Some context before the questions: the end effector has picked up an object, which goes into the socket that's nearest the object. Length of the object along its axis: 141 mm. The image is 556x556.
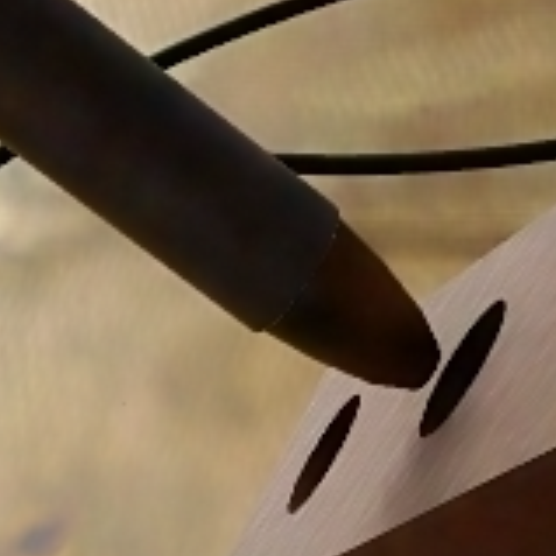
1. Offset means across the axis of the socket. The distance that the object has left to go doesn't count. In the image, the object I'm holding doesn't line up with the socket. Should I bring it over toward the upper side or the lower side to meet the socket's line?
upper

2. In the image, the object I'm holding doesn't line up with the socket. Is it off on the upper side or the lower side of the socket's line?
lower

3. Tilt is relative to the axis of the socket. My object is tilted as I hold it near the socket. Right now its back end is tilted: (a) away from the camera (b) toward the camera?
b

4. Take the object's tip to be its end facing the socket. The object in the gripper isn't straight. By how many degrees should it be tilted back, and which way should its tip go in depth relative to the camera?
12.9°, tip toward the camera

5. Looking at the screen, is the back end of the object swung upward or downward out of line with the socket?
upward

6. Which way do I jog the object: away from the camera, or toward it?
toward
